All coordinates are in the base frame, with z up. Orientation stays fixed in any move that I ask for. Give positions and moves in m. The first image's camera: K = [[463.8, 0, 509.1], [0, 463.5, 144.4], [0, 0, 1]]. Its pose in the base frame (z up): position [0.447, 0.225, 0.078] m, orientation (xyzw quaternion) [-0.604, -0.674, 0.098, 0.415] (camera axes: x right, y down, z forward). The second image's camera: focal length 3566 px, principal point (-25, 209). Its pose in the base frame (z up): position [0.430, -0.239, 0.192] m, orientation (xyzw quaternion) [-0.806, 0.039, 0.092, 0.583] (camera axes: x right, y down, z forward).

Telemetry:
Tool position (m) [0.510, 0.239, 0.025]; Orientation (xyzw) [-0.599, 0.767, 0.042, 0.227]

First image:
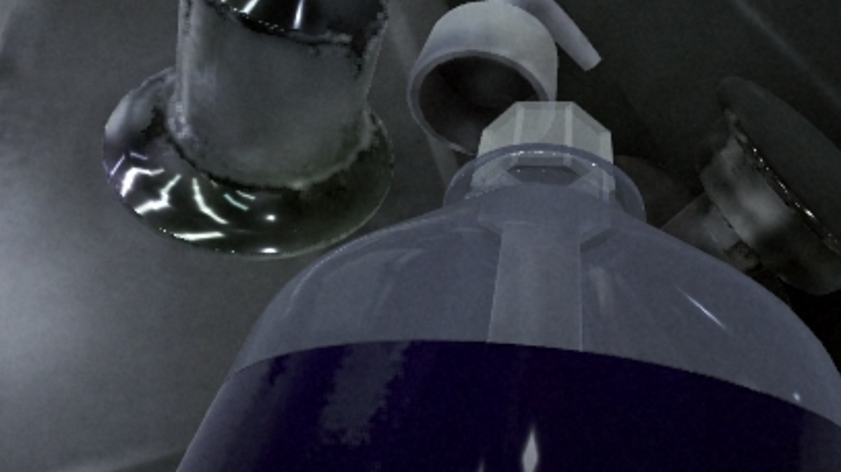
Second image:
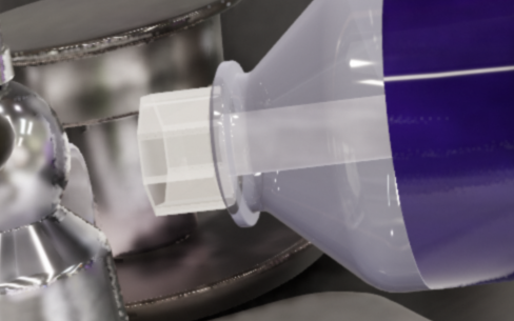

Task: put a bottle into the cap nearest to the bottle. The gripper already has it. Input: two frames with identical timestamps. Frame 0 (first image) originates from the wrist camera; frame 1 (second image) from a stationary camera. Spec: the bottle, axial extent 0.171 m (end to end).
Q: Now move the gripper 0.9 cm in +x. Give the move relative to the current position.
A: [0.009, 0.000, 0.000]

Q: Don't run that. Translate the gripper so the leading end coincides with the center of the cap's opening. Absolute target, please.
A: [0.498, 0.232, 0.019]
